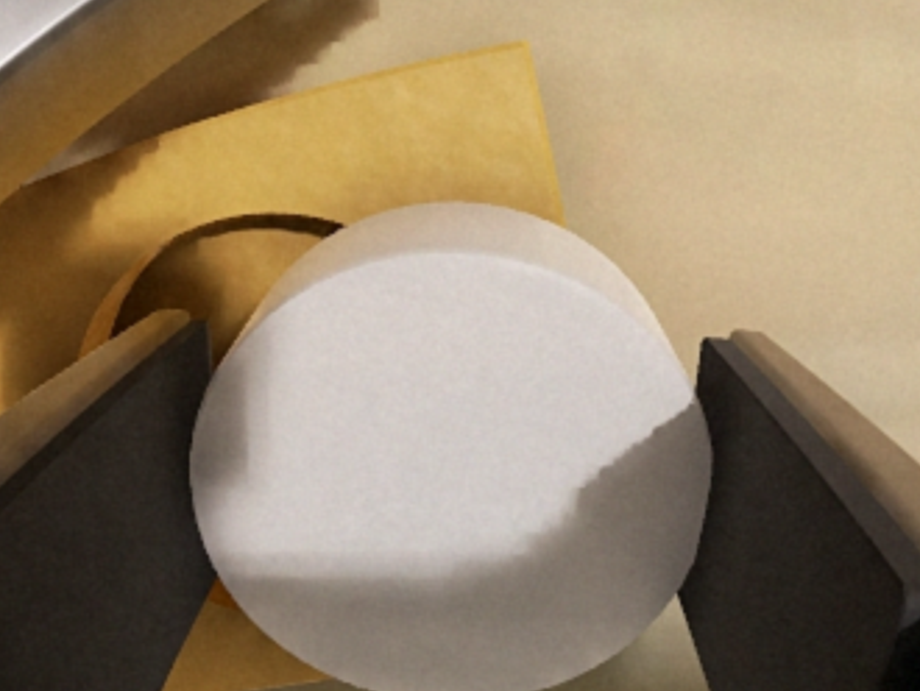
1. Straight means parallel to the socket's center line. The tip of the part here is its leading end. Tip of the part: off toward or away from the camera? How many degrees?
Toward, 4°

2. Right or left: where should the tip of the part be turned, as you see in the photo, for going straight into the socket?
right

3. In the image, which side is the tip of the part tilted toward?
Left

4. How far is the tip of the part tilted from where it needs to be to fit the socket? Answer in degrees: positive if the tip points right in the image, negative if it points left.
-2°

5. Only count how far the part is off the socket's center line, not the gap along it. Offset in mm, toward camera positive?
9.4 mm

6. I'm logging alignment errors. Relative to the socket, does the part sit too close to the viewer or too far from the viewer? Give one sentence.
It sits too close to the viewer.

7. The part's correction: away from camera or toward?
Away from the camera.

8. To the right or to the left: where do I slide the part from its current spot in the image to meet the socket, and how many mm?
To the left, 19.8 mm

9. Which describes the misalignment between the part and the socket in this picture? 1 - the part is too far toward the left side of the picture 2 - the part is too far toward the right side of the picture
2
